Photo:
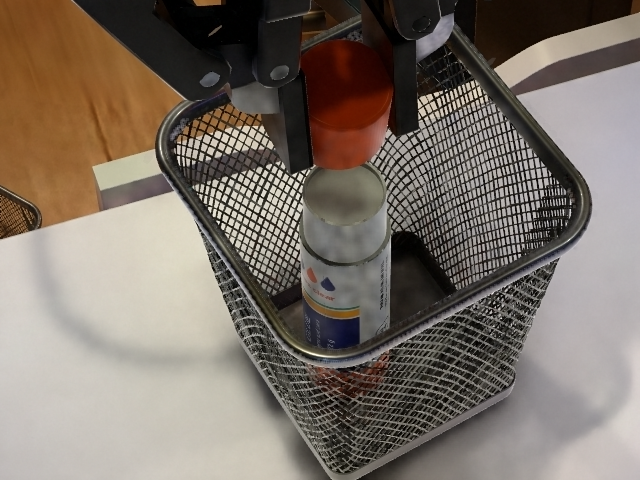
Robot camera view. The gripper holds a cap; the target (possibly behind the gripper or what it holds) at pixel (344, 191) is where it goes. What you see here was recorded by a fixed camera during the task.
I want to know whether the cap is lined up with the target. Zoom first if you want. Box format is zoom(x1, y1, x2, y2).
zoom(190, 20, 470, 300)
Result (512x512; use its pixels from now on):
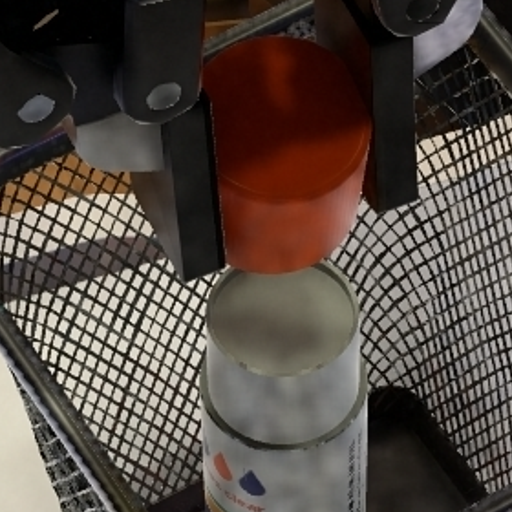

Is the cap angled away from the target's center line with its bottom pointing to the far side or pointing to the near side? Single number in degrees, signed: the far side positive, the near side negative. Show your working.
Bottom at [268, 191]
20 mm back along its center line: [276, 132]
If it were straight, that would be at [266, 110]
The difference has a component of 20.7 px to the near side
At about 5.49 px/mm, that's 20.7 / 5.49 = 3.8 mm
Its upper end leans asin(3.8 / 20) = 11° that way, so its bottom points to the far side
Answer: 11

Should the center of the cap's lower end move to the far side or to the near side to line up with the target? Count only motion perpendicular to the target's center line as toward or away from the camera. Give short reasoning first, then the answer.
Bottom at [268, 191], target at [282, 312]
Gap along the axis ≈ 24.8 mm
Pushed straight on, it lands at [270, 286]
Its miss has a component of 26.8 px to the far side
Scale that way ≈ 5.3 px/mm
Offset = 26.8 / 5.3 = 5.1 mm
Answer: near side

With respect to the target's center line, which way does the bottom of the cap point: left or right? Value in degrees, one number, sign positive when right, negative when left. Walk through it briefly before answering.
Bottom at [268, 191]
20 mm back along its center line: [276, 132]
If it were straight, that would be at [266, 110]
The difference has a component of 9.7 px right
At about 6.89 px/mm, that's 9.7 / 6.89 = 1.4 mm
Its upper end leans asin(1.4 / 20) = 4° that way, so its bottom points left
Answer: -4

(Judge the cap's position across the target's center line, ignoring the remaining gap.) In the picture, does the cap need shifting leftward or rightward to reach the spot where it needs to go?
It needs shifting rightward.

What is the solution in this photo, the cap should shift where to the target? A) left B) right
B

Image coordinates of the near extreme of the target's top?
[283, 377]

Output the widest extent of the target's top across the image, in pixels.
155 px

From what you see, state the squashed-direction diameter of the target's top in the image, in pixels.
125 px

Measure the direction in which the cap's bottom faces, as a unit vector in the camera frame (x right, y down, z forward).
[-0.05, 0.38, 0.92]

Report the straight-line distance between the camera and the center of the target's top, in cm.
57.0 cm

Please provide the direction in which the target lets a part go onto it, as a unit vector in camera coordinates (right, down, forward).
[0.02, 0.54, 0.84]

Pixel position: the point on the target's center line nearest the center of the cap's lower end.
[280, 218]

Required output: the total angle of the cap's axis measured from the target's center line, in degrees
12 degrees
